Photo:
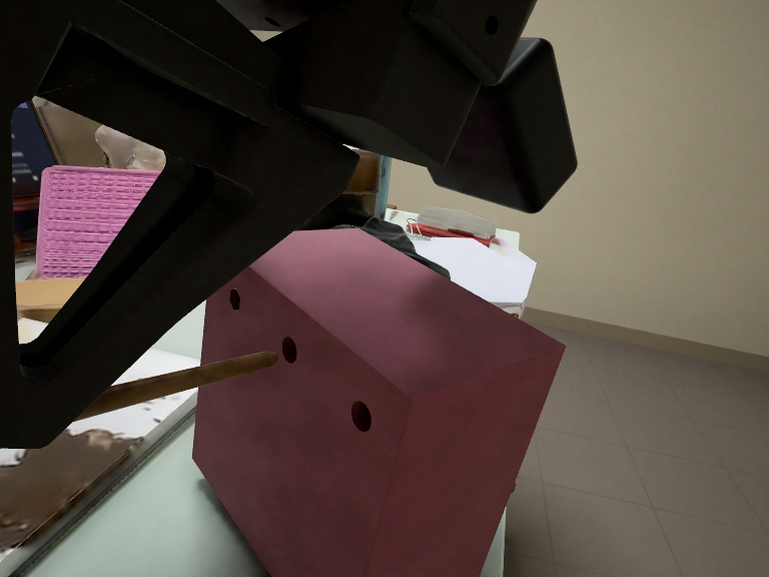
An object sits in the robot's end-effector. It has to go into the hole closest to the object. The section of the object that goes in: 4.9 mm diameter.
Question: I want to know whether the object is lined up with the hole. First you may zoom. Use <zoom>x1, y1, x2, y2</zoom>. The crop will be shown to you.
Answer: <zoom>160, 260, 340, 440</zoom>
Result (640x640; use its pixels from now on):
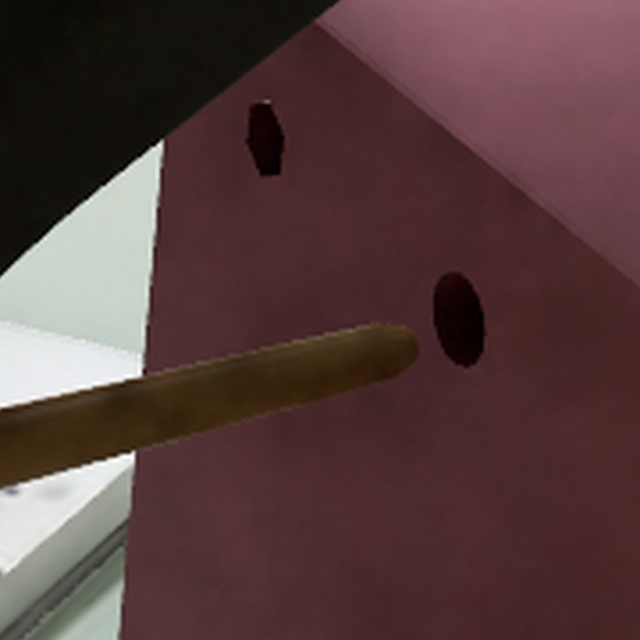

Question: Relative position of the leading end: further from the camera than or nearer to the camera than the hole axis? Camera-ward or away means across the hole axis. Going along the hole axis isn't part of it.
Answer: Nearer

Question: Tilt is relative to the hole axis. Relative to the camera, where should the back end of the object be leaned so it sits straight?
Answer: Toward the camera

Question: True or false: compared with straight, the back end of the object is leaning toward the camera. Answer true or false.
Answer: false

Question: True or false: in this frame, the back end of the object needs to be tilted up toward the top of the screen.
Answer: True

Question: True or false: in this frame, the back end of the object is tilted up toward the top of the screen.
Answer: False

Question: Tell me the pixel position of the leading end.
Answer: (409, 345)

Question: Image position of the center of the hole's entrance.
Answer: (458, 319)

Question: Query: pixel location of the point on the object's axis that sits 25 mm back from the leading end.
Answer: (50, 435)

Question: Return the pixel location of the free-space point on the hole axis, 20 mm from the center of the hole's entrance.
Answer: (195, 375)

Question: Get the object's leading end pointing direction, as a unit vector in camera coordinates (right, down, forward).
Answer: [0.75, -0.14, 0.64]

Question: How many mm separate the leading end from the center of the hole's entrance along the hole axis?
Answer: 5.1 mm

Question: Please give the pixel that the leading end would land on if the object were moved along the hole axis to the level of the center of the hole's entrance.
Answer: (471, 331)

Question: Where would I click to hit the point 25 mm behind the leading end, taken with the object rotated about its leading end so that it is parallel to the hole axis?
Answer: (51, 424)
